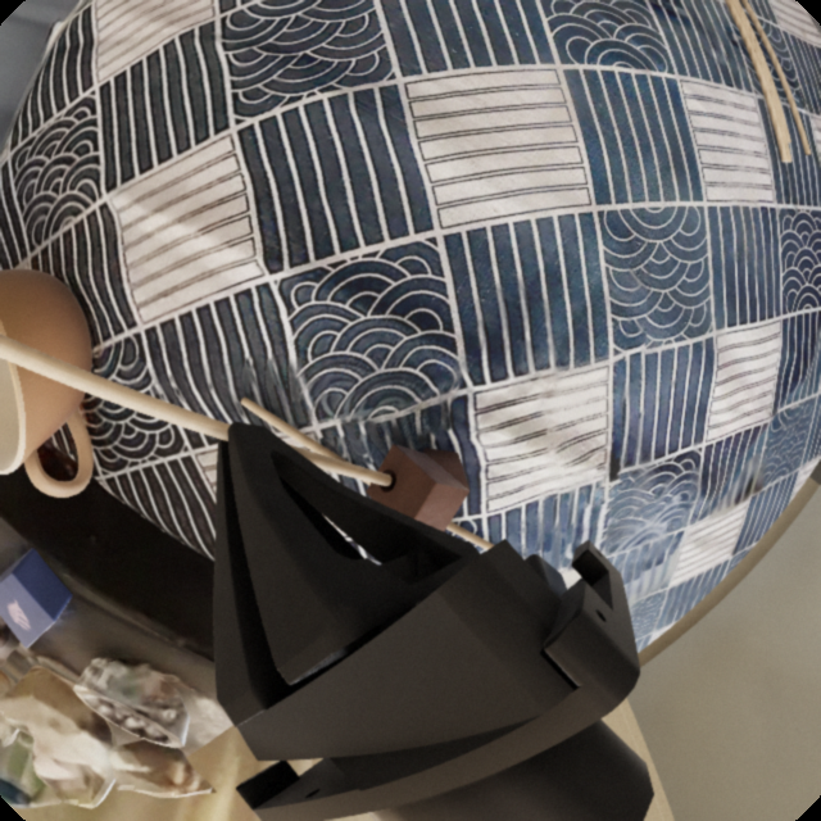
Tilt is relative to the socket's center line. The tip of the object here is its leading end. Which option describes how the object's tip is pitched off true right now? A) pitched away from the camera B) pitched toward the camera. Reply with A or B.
A
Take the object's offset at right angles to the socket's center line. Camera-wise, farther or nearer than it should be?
Nearer
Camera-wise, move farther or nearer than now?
Farther
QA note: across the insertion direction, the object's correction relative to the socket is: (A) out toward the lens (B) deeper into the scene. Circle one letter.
B
